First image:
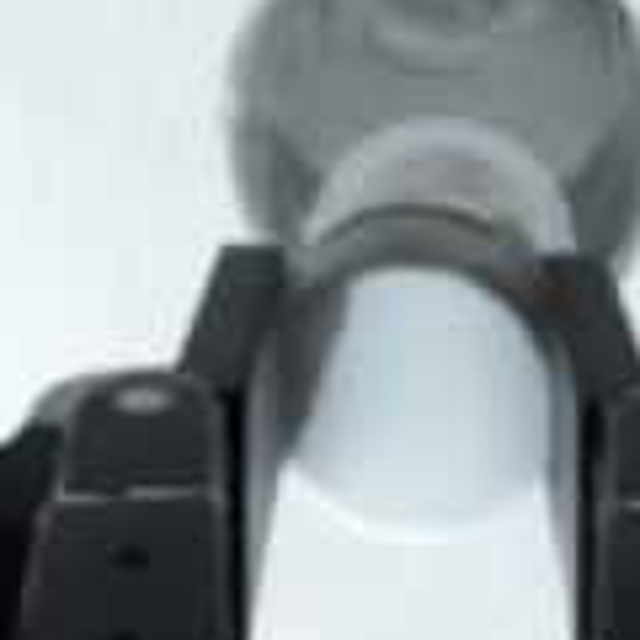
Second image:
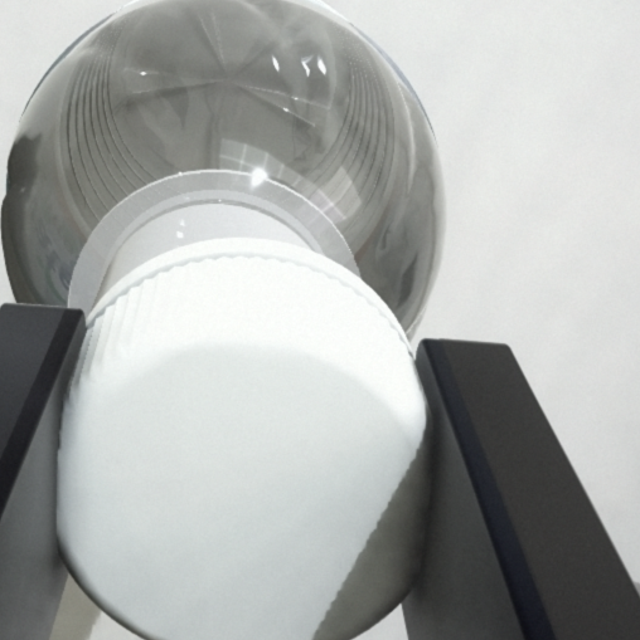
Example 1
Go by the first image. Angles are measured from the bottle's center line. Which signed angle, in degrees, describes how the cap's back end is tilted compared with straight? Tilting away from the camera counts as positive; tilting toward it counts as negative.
-3°
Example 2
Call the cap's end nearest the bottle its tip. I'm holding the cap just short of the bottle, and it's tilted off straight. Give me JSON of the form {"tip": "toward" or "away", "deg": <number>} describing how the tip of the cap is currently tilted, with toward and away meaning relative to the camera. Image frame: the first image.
{"tip": "away", "deg": 3}
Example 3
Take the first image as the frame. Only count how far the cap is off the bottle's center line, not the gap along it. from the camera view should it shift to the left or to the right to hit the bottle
to the right
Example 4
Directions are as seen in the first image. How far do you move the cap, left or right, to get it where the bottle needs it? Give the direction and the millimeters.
2.5 mm right
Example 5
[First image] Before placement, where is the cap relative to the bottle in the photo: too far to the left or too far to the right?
It's too far to the left.
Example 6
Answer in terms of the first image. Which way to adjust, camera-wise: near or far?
Near.
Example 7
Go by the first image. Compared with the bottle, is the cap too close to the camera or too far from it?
Too far
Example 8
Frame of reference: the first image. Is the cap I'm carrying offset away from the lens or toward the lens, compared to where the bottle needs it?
It's offset away from the lens.
